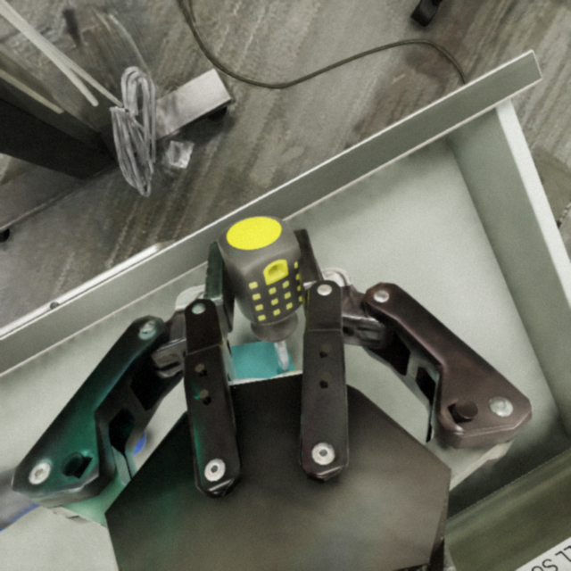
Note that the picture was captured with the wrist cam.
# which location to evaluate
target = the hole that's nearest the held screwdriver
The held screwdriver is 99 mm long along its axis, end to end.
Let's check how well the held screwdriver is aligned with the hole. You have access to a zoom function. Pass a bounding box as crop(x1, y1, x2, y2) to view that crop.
crop(230, 320, 330, 420)
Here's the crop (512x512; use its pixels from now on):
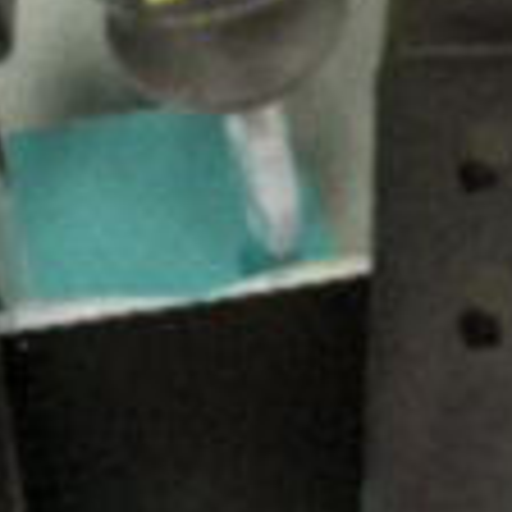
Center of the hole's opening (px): (273, 266)
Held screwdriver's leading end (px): (282, 249)
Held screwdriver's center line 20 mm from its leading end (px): (258, 144)
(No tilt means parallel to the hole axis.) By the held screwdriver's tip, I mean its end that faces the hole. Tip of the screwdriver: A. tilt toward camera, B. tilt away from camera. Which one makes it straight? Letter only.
A
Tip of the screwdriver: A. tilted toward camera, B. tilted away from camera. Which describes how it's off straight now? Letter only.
B
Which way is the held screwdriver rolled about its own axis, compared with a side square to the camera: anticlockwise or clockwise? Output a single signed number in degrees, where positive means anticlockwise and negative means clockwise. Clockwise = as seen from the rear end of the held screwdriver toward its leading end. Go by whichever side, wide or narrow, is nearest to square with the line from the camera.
28.5
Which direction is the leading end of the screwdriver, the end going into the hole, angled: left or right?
right
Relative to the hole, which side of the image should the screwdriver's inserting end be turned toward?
Left
